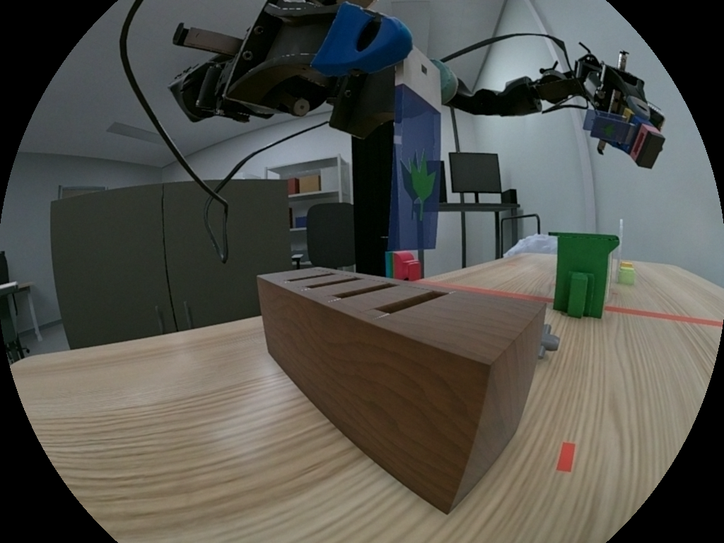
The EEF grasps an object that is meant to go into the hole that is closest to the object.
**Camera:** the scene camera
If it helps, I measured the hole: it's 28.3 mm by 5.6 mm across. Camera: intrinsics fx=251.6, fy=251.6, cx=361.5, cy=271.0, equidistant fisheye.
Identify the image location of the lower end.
[414, 249]
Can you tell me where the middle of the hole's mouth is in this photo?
[415, 300]
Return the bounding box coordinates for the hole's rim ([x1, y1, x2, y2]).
[374, 290, 448, 313]
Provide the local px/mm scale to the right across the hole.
3.1
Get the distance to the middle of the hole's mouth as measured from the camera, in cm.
8.1 cm
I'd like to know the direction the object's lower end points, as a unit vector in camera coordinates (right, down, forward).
[-0.06, 0.98, 0.19]
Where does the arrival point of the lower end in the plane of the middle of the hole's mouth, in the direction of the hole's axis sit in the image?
[415, 295]
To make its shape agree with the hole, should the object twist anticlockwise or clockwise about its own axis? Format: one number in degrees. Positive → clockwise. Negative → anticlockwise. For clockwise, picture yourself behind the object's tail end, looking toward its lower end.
9
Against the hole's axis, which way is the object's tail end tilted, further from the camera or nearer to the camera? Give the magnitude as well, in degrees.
1° nearer
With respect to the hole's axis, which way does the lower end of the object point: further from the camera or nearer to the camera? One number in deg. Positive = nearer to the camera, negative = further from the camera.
-1
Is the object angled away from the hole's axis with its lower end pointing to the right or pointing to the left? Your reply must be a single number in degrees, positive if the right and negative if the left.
-6
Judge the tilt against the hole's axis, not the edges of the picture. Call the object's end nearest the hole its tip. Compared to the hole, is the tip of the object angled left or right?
Left.
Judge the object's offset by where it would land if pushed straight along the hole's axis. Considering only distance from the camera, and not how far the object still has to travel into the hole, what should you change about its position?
Move it closer to the camera
